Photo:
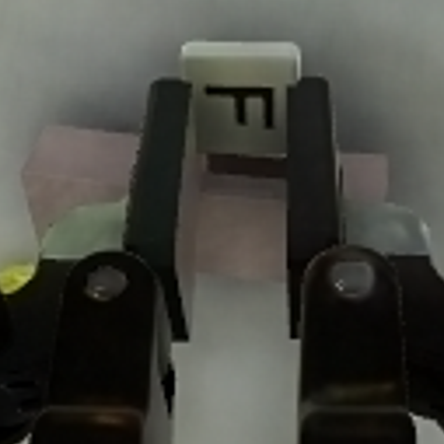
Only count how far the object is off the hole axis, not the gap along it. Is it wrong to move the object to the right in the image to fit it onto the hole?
No

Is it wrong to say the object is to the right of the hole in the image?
Yes

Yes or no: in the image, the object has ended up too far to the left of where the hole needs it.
Yes

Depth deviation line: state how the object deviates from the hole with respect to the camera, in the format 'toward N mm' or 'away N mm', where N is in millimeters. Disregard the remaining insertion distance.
toward 6 mm

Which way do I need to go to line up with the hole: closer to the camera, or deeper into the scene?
Deeper into the scene.

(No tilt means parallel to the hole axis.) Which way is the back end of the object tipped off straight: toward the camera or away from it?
The back end is tipped away from the camera.

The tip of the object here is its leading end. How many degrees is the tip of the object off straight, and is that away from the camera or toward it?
8°, toward the camera

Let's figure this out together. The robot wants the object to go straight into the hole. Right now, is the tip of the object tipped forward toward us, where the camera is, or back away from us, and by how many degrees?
Forward toward us, 8 degrees.

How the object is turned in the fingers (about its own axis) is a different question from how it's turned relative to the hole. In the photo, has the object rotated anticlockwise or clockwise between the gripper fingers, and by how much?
It has rotated 5° clockwise between the fingers.
